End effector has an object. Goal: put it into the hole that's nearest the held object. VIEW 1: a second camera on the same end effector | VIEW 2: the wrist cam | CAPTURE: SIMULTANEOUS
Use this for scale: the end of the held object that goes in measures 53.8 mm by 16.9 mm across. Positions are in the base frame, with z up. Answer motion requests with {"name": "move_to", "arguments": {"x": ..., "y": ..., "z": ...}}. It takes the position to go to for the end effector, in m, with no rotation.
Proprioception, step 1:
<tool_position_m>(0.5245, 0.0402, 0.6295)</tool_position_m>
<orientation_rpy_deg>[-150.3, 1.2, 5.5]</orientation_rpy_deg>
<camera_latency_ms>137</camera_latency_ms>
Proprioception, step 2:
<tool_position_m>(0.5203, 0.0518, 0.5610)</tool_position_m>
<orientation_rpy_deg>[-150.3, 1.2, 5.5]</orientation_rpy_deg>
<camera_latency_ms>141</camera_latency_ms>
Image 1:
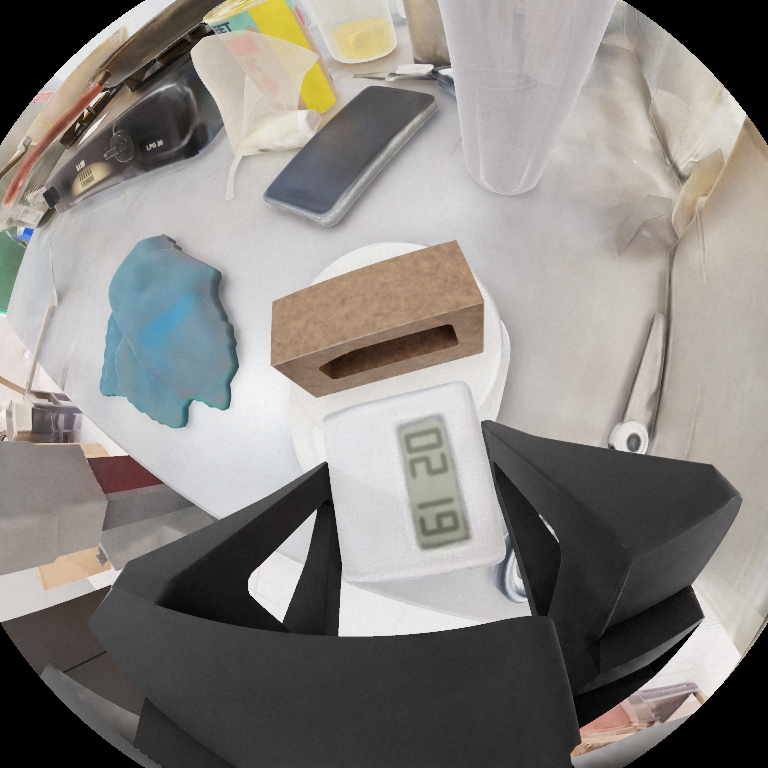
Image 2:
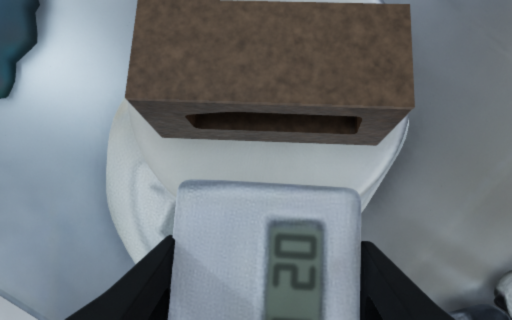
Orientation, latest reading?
[-150.3, 1.2, 5.5]
